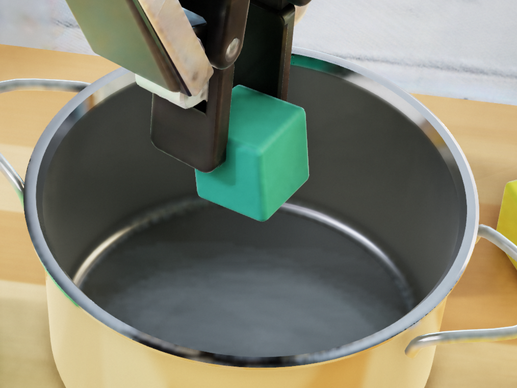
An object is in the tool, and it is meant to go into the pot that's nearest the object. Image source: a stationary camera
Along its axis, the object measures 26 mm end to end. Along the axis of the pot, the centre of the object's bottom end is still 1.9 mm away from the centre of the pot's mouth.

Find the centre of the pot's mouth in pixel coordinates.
(252, 190)
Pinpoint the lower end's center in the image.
(253, 188)
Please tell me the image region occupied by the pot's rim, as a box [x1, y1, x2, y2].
[36, 49, 465, 355]
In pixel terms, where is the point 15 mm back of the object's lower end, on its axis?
(250, 147)
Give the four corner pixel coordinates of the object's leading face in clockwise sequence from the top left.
(195, 198), (243, 152), (311, 179), (264, 226)
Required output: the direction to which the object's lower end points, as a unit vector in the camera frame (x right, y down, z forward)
[0.06, 0.77, 0.64]
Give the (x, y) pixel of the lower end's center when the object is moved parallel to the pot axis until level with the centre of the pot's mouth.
(253, 193)
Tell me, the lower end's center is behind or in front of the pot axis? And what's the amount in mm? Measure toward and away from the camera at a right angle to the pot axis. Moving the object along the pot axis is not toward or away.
1.1 mm in front
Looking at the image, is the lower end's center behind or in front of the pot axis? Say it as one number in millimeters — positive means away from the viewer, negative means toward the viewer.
-1.1
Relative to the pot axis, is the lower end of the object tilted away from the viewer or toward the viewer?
Toward
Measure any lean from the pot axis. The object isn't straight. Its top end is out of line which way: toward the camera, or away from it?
away
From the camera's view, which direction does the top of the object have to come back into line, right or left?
Right
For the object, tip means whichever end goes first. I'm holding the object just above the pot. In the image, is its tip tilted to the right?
Yes
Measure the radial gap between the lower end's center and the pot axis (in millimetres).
1.1
